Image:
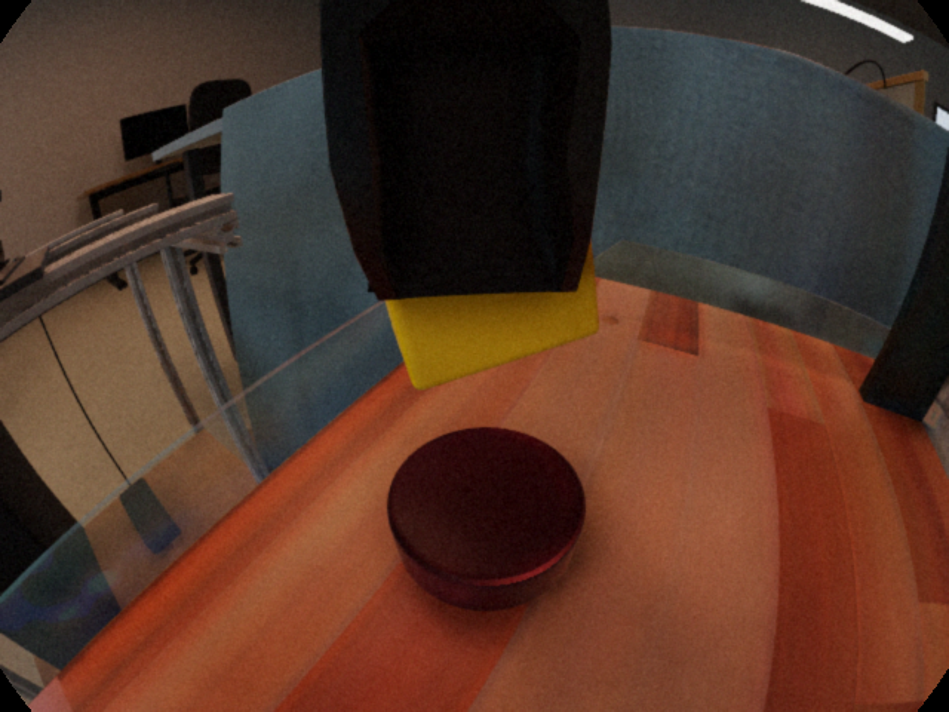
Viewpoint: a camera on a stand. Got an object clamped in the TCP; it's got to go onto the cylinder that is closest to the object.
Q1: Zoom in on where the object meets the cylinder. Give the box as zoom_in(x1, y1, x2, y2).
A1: zoom_in(240, 160, 670, 590)
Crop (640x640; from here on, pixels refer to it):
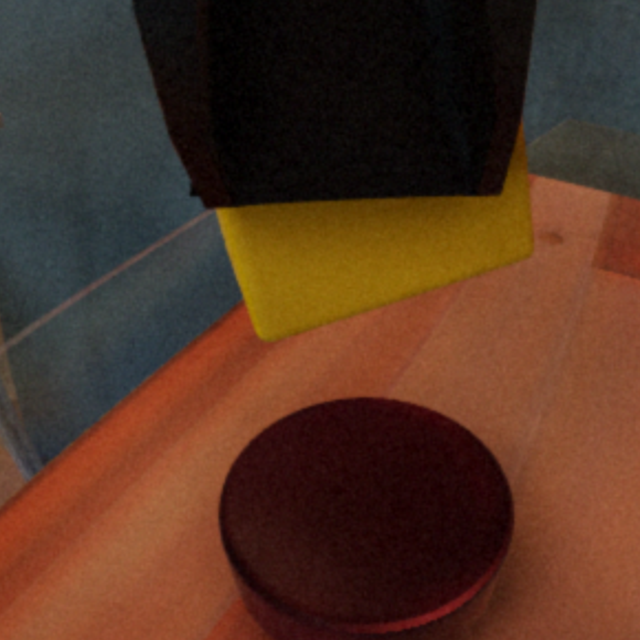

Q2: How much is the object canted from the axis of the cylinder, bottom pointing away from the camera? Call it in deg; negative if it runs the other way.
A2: -8

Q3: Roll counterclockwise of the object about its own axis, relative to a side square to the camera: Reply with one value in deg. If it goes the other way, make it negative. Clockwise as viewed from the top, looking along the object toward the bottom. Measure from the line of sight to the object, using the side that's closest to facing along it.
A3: 14

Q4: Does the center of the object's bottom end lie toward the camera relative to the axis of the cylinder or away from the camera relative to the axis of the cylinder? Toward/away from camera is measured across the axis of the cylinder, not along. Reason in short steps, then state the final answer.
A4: Bottom at (361, 254), cylinder at (366, 493)
Gap along the axis ≈ 33.0 mm
Pushed straight on, it lands at (360, 446)
Its miss has a component of 46.6 px away from the camera
Scale that way ≈ 5.28 px/mm
Offset = 46.6 / 5.28 = 8.8 mm
=> away

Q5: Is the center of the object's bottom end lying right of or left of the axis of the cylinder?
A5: left

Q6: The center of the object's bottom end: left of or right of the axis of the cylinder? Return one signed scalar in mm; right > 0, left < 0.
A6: -1.0

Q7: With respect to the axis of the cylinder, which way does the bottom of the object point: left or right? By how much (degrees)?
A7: right, 11°

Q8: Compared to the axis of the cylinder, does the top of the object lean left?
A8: yes

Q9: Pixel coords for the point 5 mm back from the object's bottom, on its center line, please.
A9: (353, 213)

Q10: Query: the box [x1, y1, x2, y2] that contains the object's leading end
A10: [227, 195, 540, 350]

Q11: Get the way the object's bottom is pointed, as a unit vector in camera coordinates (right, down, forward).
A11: [0.19, 0.89, 0.42]

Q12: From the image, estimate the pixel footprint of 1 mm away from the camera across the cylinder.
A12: 5.6

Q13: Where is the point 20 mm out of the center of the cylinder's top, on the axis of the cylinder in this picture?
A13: (369, 390)

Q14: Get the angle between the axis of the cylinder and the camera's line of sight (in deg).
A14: 37°

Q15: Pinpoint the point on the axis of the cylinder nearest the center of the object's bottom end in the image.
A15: (370, 296)
